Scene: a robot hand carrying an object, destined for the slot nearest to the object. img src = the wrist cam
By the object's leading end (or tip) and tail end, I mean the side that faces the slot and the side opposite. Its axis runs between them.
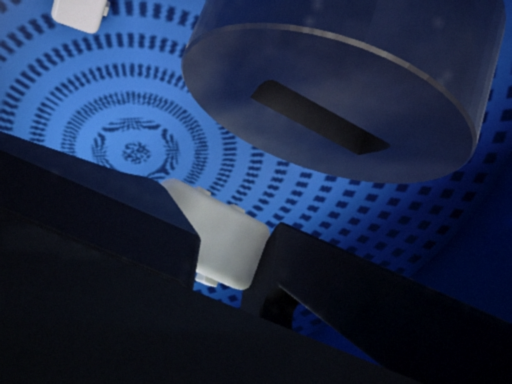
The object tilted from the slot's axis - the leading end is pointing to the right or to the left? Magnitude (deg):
right, 1°
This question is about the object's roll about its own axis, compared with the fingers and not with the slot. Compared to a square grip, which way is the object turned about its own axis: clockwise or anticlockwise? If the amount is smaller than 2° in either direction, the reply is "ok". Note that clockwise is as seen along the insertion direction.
clockwise
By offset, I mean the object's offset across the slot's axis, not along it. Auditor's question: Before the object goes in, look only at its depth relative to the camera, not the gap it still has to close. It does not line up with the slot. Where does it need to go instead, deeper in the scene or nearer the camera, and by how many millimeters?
Nearer the camera, 5 mm
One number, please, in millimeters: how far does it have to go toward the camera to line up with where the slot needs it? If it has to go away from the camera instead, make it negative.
+5 mm
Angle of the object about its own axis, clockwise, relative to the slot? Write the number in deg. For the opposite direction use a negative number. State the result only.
7
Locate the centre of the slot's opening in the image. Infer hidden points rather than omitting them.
[319, 120]
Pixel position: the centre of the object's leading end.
[218, 197]
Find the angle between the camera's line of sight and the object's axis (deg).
76°
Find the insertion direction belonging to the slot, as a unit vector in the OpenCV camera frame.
[0.32, -0.91, 0.27]
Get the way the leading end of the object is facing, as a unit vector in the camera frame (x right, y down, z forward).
[0.34, -0.90, 0.27]
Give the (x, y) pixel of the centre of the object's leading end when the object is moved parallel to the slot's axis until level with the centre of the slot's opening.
[252, 107]
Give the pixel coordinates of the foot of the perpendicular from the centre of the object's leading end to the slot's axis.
[287, 215]
